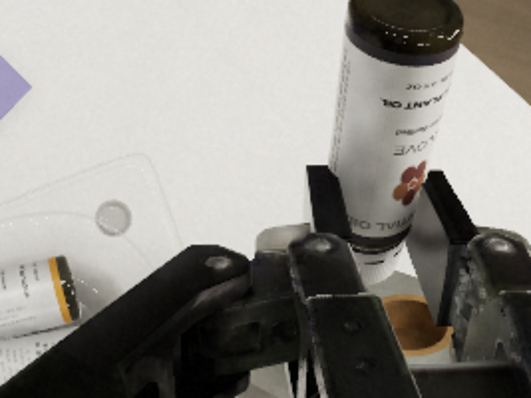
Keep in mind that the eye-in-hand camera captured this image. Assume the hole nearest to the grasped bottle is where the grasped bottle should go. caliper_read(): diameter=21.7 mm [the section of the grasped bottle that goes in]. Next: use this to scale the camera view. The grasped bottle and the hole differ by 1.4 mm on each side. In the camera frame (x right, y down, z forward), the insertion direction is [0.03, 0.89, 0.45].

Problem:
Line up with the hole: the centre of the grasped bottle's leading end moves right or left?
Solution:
Right
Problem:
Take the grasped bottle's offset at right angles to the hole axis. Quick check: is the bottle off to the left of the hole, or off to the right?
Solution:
It's off to the left.
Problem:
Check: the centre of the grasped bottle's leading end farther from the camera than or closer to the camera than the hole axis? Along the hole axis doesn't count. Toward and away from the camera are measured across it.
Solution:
Closer
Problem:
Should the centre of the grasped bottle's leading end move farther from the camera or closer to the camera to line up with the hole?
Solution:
Farther
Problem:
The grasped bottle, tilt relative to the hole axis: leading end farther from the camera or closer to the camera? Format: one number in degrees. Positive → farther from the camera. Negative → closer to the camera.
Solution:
+18
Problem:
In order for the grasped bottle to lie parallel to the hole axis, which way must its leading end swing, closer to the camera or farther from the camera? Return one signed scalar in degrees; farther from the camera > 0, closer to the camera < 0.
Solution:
-18
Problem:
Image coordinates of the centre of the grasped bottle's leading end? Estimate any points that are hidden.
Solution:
(360, 254)
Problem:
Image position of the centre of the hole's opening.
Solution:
(407, 323)
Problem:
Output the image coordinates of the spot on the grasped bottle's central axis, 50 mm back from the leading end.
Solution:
(387, 115)
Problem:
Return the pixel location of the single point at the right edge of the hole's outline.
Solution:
(447, 325)
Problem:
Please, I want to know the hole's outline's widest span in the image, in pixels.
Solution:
81 px
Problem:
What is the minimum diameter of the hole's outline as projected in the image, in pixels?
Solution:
50 px
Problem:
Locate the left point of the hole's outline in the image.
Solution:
(366, 321)
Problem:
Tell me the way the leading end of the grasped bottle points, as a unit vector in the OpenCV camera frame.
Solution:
[-0.04, 0.70, 0.71]
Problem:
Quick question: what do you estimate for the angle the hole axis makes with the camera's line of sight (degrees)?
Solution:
52°
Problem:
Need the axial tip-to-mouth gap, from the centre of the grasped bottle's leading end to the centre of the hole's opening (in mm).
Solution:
27.3 mm
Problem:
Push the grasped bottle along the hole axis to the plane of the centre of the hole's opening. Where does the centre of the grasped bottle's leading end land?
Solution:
(357, 332)
